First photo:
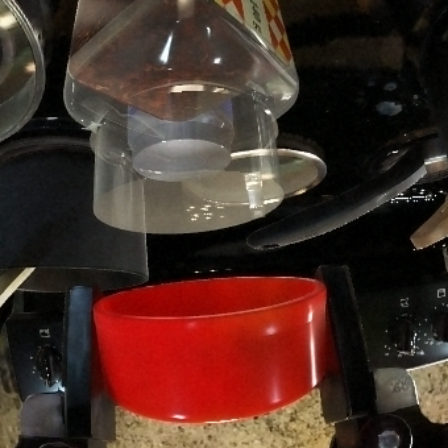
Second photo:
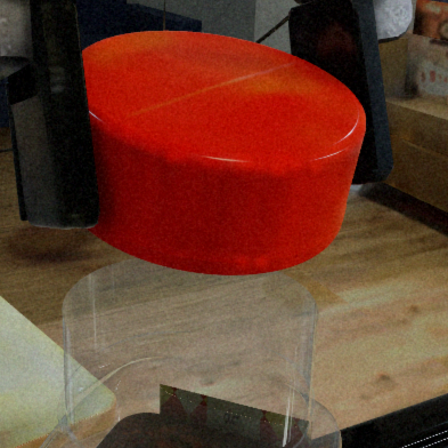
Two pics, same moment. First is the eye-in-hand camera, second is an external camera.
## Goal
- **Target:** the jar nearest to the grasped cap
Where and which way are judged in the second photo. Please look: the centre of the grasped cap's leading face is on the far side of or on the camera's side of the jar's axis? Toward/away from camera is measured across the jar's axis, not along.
far side
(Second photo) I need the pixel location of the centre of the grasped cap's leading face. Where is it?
[203, 189]
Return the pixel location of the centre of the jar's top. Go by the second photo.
[192, 302]
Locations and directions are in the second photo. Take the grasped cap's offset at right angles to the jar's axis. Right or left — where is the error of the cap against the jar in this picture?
Right
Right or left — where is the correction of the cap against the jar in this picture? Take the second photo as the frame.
Left
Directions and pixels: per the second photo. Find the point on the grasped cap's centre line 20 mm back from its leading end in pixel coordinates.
[219, 96]
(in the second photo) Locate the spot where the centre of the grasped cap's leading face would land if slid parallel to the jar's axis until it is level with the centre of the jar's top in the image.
[199, 292]
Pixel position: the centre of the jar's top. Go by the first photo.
[189, 209]
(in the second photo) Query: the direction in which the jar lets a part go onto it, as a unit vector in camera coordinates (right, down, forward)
[-0.04, 0.95, 0.30]
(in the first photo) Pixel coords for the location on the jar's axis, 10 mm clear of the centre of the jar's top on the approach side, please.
[191, 246]
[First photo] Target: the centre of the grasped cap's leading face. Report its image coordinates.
[208, 290]
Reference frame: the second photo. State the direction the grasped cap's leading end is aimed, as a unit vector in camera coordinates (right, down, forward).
[-0.16, 0.85, 0.50]
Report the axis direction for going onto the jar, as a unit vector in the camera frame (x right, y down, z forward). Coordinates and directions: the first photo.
[-0.09, -0.96, 0.26]
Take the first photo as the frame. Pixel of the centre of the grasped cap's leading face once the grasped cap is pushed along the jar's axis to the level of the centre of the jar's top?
[201, 204]
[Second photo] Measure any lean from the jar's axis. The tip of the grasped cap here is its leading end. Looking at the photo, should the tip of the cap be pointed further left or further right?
It should be pointed further right.
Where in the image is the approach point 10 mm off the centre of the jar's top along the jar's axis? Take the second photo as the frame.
[194, 255]
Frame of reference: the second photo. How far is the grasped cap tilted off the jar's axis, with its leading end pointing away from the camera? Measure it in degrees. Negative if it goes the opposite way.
13
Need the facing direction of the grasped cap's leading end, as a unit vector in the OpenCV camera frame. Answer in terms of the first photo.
[-0.07, -1.00, 0.01]
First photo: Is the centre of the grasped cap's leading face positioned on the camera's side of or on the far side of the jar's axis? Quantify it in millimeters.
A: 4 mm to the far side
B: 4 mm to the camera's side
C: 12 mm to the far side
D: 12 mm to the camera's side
B
